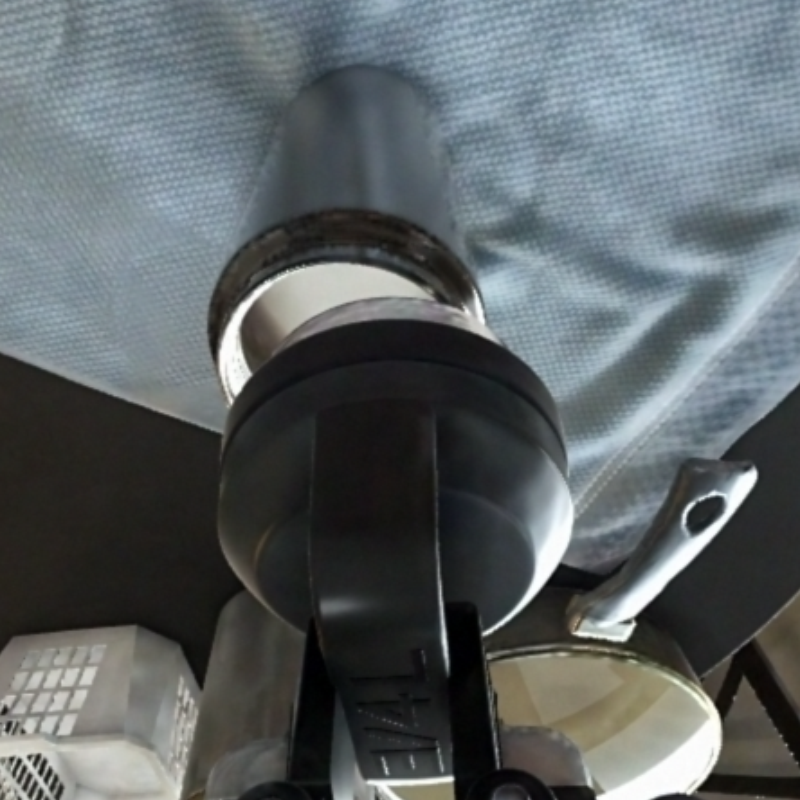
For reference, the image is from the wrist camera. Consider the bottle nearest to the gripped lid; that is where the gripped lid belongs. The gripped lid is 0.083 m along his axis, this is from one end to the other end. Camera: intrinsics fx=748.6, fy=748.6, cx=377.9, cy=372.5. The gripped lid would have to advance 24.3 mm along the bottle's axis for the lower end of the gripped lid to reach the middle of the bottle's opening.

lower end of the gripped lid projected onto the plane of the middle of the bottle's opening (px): [390, 358]
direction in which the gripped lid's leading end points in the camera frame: [0.00, -0.60, 0.80]

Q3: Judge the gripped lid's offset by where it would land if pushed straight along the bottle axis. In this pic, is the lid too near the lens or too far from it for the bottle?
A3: Too near

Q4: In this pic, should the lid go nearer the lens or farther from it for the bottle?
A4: Farther

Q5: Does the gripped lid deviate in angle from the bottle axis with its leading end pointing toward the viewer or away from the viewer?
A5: toward

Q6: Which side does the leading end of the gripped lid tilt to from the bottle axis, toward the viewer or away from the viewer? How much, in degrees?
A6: 3.2° toward
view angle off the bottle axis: 34.1°

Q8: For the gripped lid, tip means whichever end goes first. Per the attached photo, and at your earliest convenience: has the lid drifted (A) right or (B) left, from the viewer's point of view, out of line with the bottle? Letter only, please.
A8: A

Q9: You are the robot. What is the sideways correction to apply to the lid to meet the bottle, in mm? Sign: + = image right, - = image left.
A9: -13 mm
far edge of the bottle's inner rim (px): [345, 469]
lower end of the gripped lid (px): [391, 409]
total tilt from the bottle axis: 3.2°
